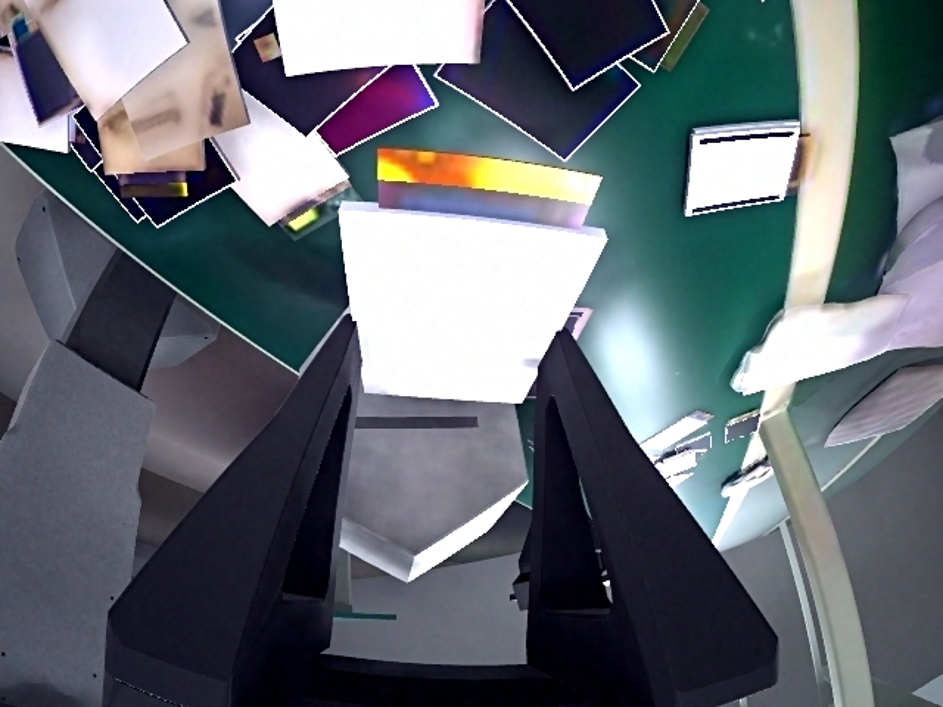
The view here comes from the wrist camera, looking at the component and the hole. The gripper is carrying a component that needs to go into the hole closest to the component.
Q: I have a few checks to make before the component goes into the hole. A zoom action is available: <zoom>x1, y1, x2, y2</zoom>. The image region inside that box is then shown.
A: <zoom>210, 90, 660, 540</zoom>
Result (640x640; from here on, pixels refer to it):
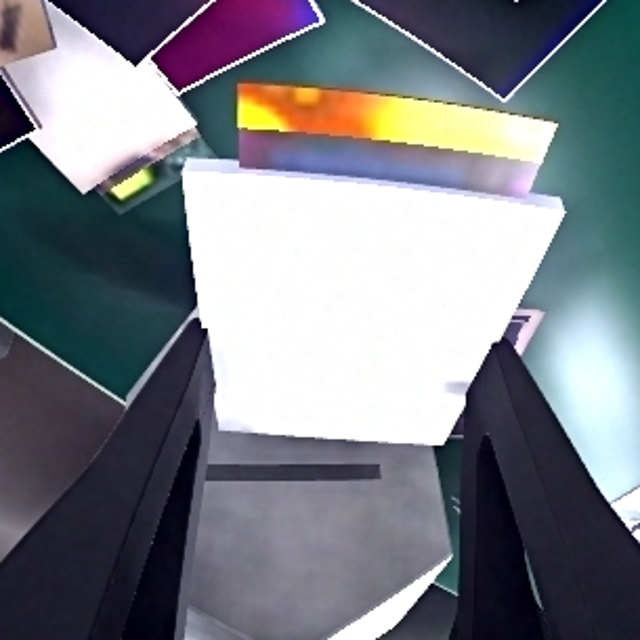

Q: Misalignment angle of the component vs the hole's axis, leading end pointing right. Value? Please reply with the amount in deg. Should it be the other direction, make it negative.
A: 1

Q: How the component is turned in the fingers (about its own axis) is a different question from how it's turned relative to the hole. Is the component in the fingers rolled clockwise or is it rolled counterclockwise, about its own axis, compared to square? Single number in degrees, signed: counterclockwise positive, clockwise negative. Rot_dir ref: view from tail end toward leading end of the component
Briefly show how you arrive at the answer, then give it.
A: Across its leading end, its midline runs from (222, 424) to (439, 440)
Square in the fingers, that would run from (222, 421) to (439, 442)
So it's rolled about 1° counterclockwise
Answer: 1

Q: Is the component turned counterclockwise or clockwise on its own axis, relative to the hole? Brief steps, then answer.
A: Across its leading end, its midline runs from (222, 424) to (439, 440)
Matched to the hole, that would run from (221, 434) to (438, 430)
So it's rolled about 6° clockwise
Answer: clockwise

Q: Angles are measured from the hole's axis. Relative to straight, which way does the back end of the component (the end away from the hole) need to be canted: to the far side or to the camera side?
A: Far side

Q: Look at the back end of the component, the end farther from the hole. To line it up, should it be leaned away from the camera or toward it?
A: Away

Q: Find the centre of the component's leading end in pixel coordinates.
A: (332, 432)

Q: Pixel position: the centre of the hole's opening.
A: (279, 472)

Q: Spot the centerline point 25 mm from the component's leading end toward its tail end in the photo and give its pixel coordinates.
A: (345, 364)

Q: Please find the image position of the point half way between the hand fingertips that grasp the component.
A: (346, 346)

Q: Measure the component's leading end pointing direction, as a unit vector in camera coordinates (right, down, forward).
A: [-0.14, 0.52, 0.84]

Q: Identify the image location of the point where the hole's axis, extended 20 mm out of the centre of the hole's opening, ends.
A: (284, 424)

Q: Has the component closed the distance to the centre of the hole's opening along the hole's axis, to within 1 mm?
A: no

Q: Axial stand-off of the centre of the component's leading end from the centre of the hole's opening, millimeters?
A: 20.5 mm

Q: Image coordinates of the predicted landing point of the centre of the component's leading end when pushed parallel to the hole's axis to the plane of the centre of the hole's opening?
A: (321, 480)
